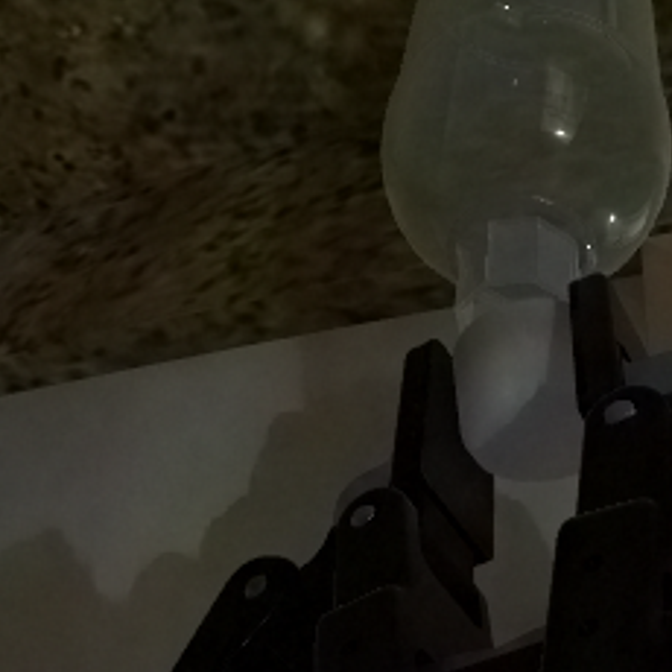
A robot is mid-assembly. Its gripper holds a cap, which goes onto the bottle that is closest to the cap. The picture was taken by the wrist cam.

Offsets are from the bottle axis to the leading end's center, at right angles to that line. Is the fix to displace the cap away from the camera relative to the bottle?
No

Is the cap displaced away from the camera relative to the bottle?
Yes

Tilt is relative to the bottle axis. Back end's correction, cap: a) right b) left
b

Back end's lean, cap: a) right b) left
a

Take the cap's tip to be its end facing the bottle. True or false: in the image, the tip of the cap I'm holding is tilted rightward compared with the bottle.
False

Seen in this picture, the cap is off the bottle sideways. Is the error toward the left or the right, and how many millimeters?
Toward the right, 2.6 mm
